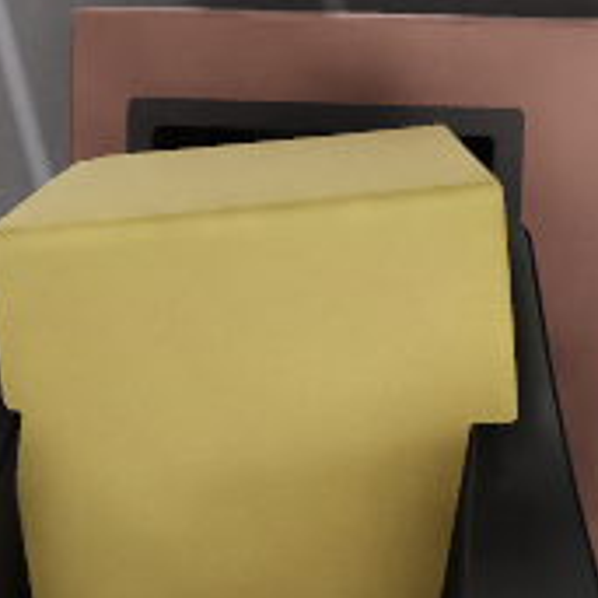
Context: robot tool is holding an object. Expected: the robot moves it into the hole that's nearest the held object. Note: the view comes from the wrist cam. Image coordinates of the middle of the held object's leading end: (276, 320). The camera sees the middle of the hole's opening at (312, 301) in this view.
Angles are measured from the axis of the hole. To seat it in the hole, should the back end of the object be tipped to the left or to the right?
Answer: left
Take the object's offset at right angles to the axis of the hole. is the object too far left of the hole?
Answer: yes
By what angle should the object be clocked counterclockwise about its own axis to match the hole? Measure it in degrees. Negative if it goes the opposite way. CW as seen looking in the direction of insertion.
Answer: -6
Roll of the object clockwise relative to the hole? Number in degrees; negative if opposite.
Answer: -6
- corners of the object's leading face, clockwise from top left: (78, 152), (446, 123), (467, 471), (118, 493)
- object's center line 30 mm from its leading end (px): (261, 434)
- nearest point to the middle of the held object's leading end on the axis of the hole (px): (293, 324)
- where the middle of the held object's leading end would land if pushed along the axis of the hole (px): (297, 297)
